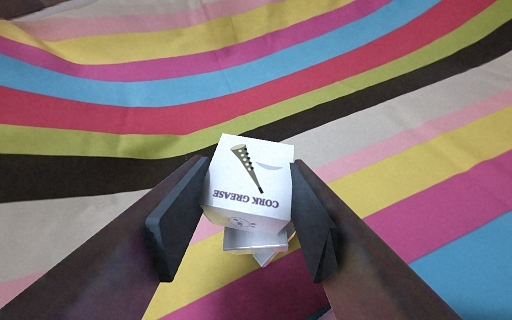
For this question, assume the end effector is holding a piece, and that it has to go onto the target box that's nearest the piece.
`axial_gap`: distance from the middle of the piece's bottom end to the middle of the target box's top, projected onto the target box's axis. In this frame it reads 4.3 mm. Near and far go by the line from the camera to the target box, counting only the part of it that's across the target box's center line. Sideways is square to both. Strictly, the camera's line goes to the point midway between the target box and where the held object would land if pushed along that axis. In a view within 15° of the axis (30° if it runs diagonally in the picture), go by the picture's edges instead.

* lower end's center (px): [249, 199]
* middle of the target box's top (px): [253, 210]
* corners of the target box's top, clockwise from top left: [226, 183], [278, 178], [289, 246], [221, 251]
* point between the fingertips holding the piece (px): [248, 177]
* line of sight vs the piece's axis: 20.4°
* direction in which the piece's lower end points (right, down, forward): [-0.06, 0.57, 0.82]
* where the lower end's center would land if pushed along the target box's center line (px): [250, 201]
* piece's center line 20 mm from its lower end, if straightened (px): [243, 186]
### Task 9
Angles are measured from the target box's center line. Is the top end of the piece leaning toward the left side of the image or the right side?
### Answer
Right side
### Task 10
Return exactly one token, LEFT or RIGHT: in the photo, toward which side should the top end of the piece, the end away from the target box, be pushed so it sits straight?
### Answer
LEFT
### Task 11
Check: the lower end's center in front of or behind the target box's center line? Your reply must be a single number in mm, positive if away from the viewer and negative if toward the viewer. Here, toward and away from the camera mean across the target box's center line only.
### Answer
6.7
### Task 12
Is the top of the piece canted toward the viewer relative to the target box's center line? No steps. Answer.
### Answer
yes
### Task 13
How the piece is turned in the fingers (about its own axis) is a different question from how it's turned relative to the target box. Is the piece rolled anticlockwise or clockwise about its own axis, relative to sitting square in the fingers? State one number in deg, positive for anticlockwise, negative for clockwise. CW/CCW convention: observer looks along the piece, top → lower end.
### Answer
-9.2
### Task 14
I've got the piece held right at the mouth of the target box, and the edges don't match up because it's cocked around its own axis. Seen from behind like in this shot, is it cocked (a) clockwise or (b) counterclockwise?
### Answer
a
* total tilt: 11.1°
